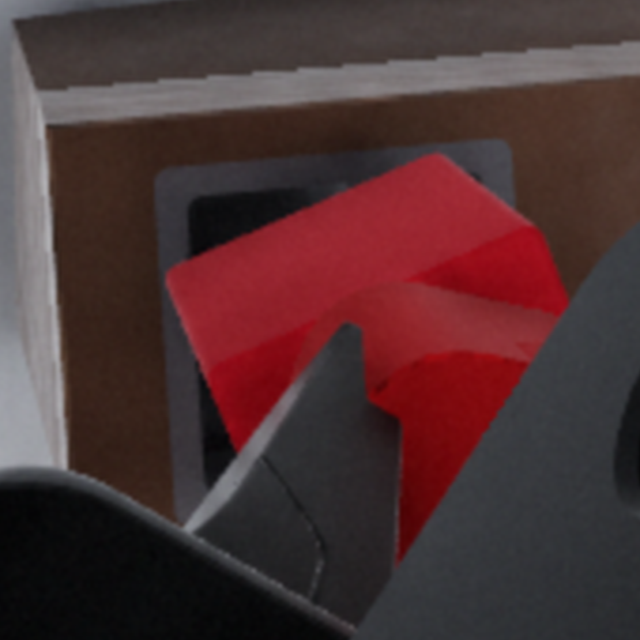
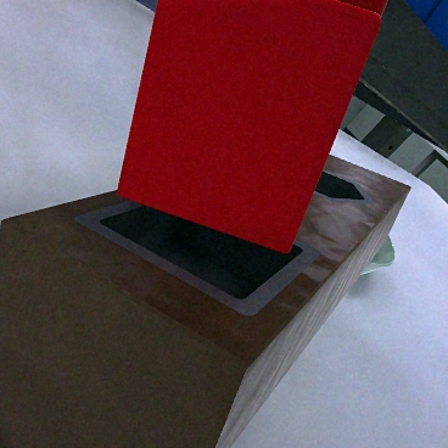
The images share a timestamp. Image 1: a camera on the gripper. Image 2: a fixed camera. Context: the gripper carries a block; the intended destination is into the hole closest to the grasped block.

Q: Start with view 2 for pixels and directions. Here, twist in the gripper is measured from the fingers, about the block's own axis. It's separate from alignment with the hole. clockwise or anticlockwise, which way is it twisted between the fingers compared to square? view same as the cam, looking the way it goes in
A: clockwise
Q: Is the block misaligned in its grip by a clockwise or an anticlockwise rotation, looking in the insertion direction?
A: Clockwise
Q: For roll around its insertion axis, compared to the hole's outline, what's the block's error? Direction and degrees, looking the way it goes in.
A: Counterclockwise 19°
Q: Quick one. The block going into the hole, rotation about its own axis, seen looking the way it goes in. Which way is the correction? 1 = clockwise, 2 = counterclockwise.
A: 1
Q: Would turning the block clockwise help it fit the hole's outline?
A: Yes.
